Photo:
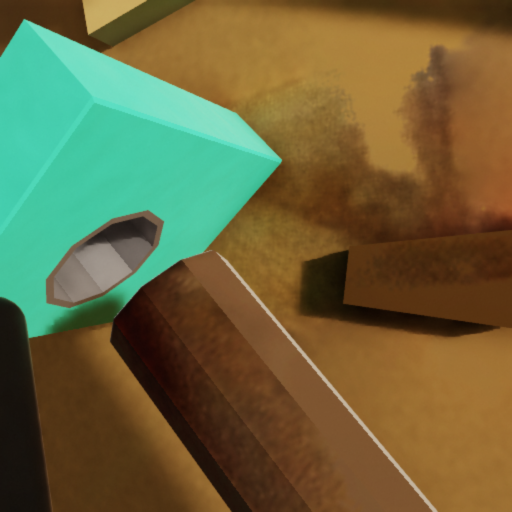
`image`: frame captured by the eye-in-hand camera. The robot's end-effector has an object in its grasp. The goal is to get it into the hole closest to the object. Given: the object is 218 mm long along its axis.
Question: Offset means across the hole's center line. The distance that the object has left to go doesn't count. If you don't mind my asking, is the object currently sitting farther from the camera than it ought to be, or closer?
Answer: closer

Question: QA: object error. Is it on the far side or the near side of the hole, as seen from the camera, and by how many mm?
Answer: Near side, 20.8 mm

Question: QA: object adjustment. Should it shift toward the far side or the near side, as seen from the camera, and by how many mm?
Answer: Far side, 20.8 mm
